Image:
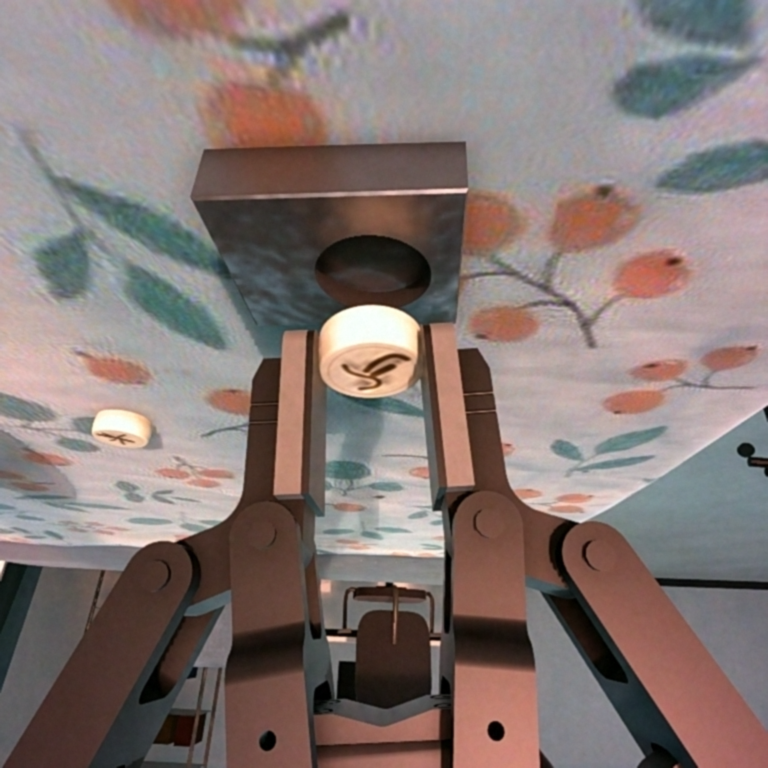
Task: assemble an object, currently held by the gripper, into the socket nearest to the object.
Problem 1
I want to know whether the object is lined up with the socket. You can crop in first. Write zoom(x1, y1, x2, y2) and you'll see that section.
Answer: zoom(230, 150, 490, 410)
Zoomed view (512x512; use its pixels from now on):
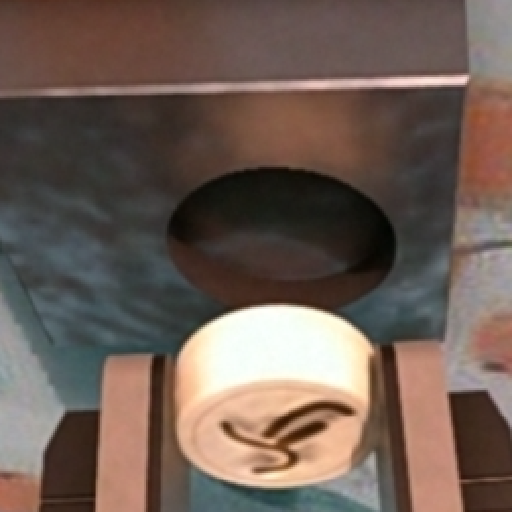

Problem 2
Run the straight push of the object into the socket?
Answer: Not yet. Tilt the object's tail end 4° left and 5° to the far side, pivoting on its leading end. Shift the object 7 mm to the near side. Then push it straight in.

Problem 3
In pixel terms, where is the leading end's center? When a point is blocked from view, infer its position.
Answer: (277, 368)

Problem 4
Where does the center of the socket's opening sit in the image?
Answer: (281, 249)

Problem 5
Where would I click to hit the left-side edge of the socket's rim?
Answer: (166, 241)

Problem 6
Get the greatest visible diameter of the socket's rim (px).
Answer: 230 px

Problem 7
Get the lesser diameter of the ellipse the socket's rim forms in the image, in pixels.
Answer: 148 px

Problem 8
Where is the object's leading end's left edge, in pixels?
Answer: (175, 368)

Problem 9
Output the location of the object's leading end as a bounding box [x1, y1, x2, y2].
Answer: [175, 302, 377, 424]

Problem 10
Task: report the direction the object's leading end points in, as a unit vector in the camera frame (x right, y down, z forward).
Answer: [-0.04, -0.85, 0.53]

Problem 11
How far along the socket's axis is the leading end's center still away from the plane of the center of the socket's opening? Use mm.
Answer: 12 mm

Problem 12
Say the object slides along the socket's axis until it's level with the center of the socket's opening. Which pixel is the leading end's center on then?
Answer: (281, 286)

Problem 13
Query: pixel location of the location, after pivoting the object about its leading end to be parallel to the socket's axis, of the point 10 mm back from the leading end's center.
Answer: (273, 440)

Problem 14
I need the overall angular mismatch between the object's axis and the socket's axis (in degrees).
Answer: 6°
